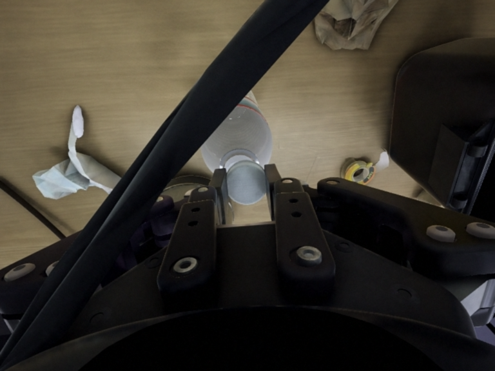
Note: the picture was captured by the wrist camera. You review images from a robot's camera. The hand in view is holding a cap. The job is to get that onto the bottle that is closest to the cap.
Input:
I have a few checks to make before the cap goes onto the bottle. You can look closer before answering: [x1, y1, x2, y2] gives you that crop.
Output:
[200, 110, 300, 210]
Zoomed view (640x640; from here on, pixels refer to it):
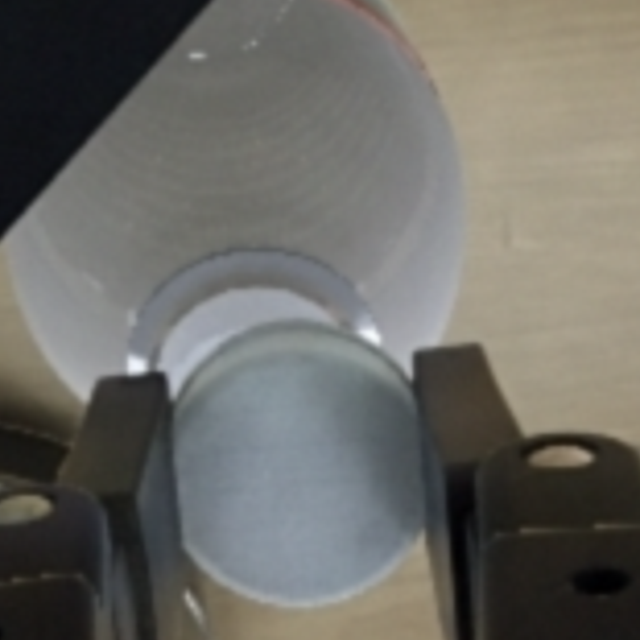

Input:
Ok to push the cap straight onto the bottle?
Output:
Not yet. Swing the cap's tail end 2 degrees right and 15 degrees farther from the camera, pivoting on its leading end. Shift the cap 3.4 mm left. Then slide it straight on.

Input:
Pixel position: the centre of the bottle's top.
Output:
(261, 417)

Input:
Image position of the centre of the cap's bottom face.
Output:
(297, 448)

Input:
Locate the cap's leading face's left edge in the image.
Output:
(166, 465)

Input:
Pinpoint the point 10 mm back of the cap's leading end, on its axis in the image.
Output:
(298, 480)

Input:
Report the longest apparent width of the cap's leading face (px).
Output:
266 px

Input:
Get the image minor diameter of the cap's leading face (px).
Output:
251 px

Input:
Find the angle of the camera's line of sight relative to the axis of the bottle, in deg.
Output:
32 degrees

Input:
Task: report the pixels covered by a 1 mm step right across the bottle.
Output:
9.2

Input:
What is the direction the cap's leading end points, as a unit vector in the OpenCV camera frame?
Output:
[-0.02, -0.34, 0.94]

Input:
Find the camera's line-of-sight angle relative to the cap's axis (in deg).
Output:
18 degrees

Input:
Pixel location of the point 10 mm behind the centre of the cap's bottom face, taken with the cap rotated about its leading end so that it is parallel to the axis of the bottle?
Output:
(306, 503)
